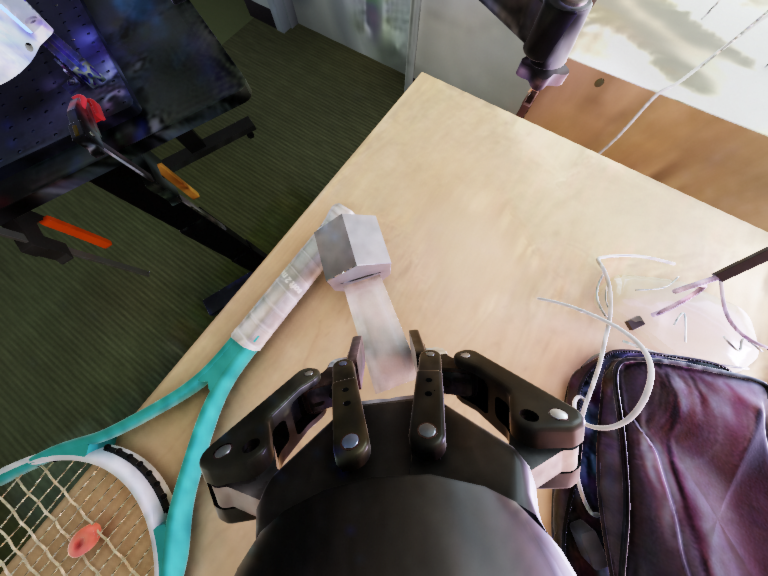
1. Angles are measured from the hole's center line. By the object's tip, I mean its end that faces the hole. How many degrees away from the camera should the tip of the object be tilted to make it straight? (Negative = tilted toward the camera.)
-14.6°
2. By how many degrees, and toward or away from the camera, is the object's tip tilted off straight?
14.6 degrees, away from the camera.
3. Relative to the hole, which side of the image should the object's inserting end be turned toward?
Right
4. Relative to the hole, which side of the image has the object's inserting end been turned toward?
Left
